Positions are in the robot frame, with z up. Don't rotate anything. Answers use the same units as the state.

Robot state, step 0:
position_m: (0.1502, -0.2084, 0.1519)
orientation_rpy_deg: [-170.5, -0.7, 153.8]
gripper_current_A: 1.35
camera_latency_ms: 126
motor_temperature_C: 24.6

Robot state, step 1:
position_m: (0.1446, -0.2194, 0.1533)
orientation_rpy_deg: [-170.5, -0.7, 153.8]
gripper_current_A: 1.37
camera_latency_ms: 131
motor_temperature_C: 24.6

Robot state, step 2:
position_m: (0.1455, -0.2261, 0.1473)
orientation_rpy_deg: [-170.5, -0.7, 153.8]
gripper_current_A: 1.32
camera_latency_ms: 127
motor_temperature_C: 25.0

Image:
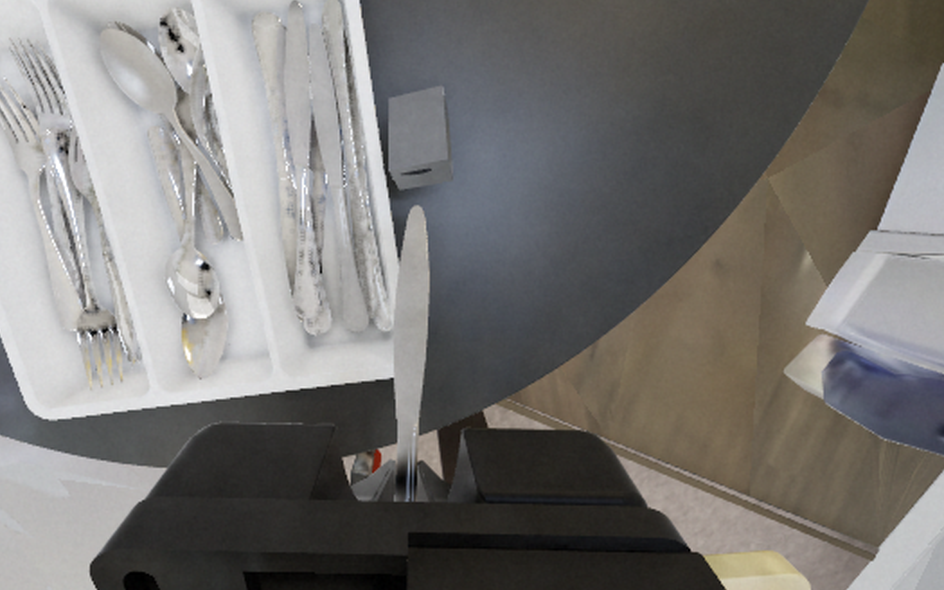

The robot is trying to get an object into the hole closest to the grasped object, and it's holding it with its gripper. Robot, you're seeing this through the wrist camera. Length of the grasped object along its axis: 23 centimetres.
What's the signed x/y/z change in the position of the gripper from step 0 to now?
(-0.0047, -0.0177, -0.0046)

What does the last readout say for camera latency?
127 ms

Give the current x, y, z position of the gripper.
(0.1455, -0.2261, 0.1473)

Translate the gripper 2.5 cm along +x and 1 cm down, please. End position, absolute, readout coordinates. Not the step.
(0.1705, -0.2261, 0.1373)
